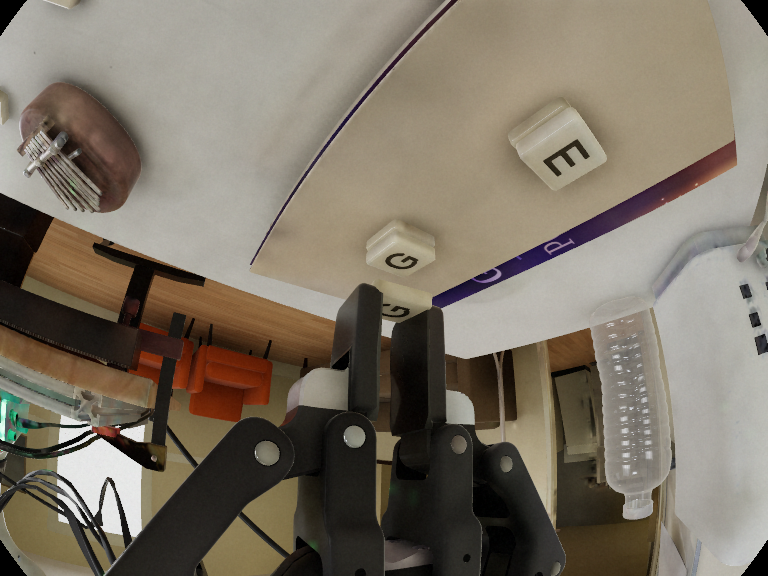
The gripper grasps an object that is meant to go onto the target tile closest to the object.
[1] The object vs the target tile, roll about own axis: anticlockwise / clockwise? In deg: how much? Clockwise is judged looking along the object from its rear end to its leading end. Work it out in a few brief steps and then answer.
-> Across its leading end, its midline runs from (365, 289) to (420, 303)
Matched to the target tile, that would run from (369, 287) to (416, 306)
So it's rolled about 15° anticlockwise
So: 15 deg anticlockwise

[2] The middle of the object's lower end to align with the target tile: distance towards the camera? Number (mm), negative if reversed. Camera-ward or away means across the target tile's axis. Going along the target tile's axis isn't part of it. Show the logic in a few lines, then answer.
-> Leading end at (393, 297), target tile at (400, 262)
Gap along the axis ≈ 17.0 mm
Pushed straight on, it lands at (394, 252)
Its miss has a component of 9.6 px nearer to the camera
Scale that way ≈ 1.45 px/mm
Offset = 9.6 / 1.45 = 6.6 mm
So: -6.6

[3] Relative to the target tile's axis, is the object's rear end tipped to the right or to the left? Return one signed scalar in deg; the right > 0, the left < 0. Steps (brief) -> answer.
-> Leading end at (393, 297)
10 mm back along its center line: (390, 326)
If it were straight, that would be at (393, 326)
The difference has a component of 2.7 px to the left
At about 3.2 px/mm, that's 2.7 / 3.2 = 0.8 mm
Its rear end leans asin(0.8 / 10) = 5° that way, so its leading end points to the right
So: -5

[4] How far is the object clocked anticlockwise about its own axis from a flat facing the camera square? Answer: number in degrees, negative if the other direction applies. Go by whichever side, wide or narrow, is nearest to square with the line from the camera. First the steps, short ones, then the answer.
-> Across its leading end, its midline runs from (365, 289) to (420, 303)
Square to the camera, that would run from (364, 294) to (423, 300)
So it's rolled about 20° clockwise
So: -20

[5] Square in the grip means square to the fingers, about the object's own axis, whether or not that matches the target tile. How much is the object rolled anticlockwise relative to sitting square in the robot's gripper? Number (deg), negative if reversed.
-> 6

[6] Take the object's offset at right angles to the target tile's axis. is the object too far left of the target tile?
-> yes

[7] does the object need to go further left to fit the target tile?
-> no
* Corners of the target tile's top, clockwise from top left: (364, 264), (395, 241), (437, 260), (404, 279)
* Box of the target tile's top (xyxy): [364, 241, 437, 279]
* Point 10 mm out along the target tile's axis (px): (400, 286)
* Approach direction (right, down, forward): [0.02, -0.90, 0.44]
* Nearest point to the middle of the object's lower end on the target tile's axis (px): (400, 305)
